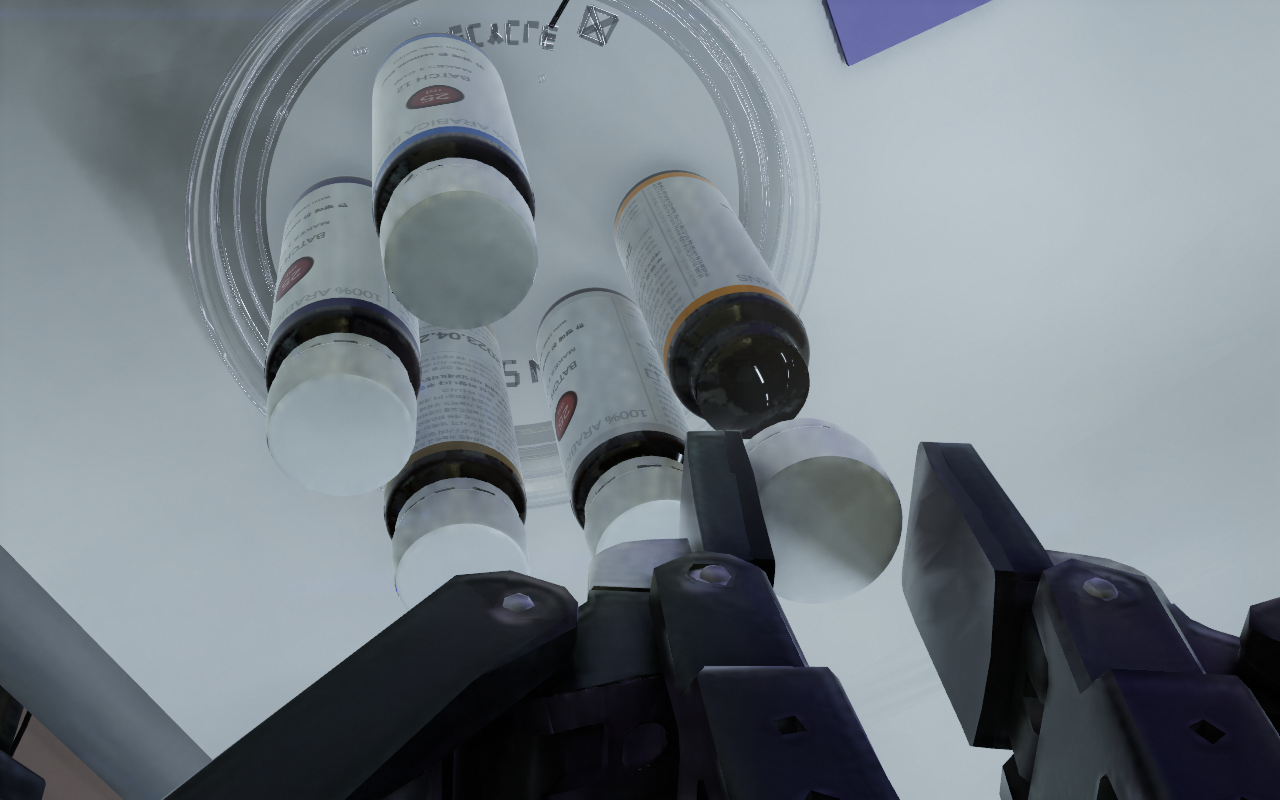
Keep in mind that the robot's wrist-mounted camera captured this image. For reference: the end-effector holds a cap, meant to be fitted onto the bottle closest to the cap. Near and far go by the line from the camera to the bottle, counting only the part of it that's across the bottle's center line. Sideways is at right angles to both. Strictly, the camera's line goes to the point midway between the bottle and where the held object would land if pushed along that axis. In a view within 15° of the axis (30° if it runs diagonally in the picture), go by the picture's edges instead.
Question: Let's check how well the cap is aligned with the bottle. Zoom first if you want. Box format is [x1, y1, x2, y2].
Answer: [540, 240, 970, 670]
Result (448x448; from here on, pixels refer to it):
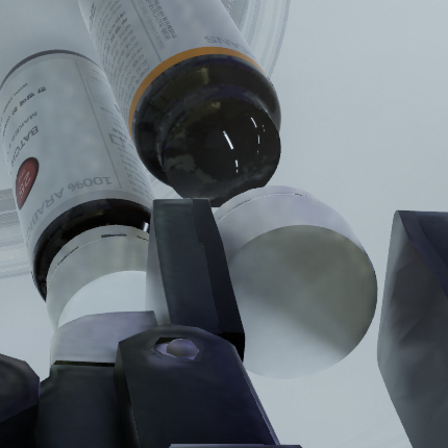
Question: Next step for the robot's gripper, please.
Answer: Tilt the cap's back end 10° away from the camera, pivoting on its leading end. Shift the cap 0.6 mm right and 3.9 mm away from the camera. Then slide it straight on.
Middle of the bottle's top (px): (223, 156)
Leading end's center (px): (269, 258)
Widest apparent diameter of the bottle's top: 121 px
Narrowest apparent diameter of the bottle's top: 99 px
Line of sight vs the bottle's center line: 33°
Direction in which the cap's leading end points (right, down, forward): [-0.11, -0.35, 0.93]
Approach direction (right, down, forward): [-0.17, -0.50, 0.85]
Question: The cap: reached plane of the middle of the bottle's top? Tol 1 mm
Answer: No
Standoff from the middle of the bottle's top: 32.4 mm
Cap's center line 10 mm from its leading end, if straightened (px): (291, 302)
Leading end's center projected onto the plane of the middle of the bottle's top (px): (210, 139)
